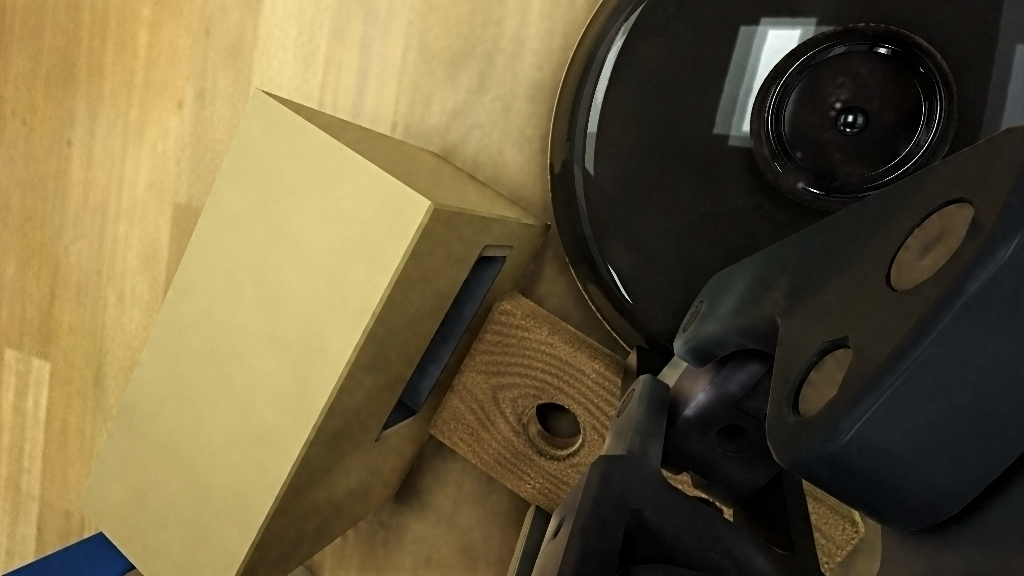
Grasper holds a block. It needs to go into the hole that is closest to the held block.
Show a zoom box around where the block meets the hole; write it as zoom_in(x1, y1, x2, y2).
zoom_in(360, 190, 680, 510)
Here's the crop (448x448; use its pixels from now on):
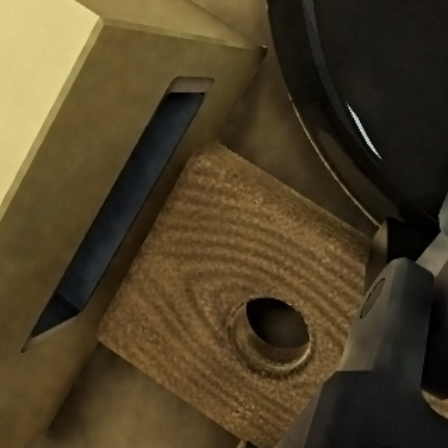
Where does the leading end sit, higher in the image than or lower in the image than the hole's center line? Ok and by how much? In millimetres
0.3 mm lower
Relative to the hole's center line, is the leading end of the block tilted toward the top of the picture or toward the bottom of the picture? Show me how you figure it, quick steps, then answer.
Leading end at (150, 238)
30 mm back along its center line: (298, 335)
If it were straight, that would be at (293, 342)
The difference has a component of 8.4 px toward the top of the picture
At about 6.09 px/mm, that's 8.4 / 6.09 = 1.4 mm
Its tail end leans asin(1.4 / 30) = 3° that way, so its leading end points toward the bottom of the picture
Final answer: Down
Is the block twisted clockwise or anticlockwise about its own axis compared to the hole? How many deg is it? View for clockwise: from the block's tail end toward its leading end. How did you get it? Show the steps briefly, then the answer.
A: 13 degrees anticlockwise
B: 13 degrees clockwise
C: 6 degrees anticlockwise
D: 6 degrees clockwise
Across its leading end, its midline runs from (103, 325) to (202, 143)
Matched to the hole, that would run from (98, 330) to (206, 141)
So it's rolled about 6° anticlockwise
Final answer: C
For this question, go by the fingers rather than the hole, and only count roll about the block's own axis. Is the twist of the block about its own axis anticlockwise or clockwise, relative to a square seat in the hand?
Anticlockwise
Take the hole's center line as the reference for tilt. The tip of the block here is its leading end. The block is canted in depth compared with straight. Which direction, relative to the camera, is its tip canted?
Toward the camera
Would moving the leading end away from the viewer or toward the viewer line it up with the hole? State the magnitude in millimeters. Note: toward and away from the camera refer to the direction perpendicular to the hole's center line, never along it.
11.2 mm toward
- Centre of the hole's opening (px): (119, 213)
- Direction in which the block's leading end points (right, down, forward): [-0.84, -0.52, 0.17]
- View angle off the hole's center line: 73 degrees
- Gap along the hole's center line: 3.8 mm
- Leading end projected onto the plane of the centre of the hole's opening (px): (133, 226)
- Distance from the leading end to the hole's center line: 11.2 mm
